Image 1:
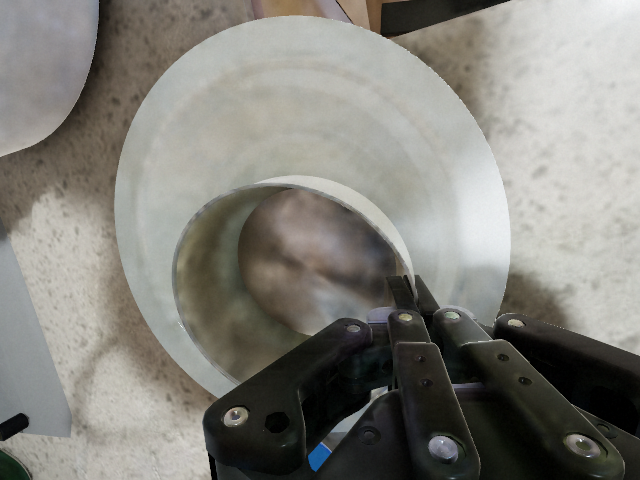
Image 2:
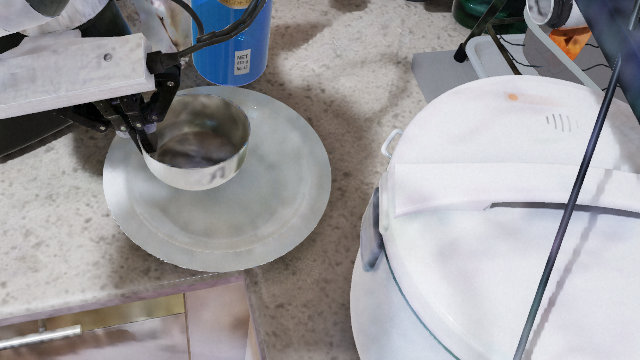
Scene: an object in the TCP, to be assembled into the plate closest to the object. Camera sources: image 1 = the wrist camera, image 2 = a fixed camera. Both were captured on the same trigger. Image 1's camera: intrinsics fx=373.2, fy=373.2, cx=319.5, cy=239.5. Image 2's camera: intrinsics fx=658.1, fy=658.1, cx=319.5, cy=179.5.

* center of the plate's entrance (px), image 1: (279, 248)
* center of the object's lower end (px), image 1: (313, 267)
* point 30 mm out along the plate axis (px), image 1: (253, 262)
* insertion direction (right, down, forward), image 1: [0.31, -0.22, 0.92]
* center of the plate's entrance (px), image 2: (220, 169)
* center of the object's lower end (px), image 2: (197, 159)
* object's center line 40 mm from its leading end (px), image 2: (194, 130)
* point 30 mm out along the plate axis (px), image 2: (220, 152)
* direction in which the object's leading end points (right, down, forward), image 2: [-0.07, 0.68, 0.73]
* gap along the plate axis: 9.2 mm
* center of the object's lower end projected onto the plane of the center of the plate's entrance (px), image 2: (197, 164)
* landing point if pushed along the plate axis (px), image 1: (318, 262)
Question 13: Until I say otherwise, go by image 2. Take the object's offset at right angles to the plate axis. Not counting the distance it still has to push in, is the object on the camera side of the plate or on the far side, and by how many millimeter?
On the far side, 7.5 mm.
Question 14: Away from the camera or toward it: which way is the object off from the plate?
away
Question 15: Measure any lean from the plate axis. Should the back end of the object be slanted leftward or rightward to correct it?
It should be slanted rightward.
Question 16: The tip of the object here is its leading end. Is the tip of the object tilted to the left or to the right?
The tip is tilted to the right.
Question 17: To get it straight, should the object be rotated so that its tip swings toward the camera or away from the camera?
Away from the camera
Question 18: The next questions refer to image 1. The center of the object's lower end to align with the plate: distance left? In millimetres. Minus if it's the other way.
23.5
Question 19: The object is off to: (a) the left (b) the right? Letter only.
b
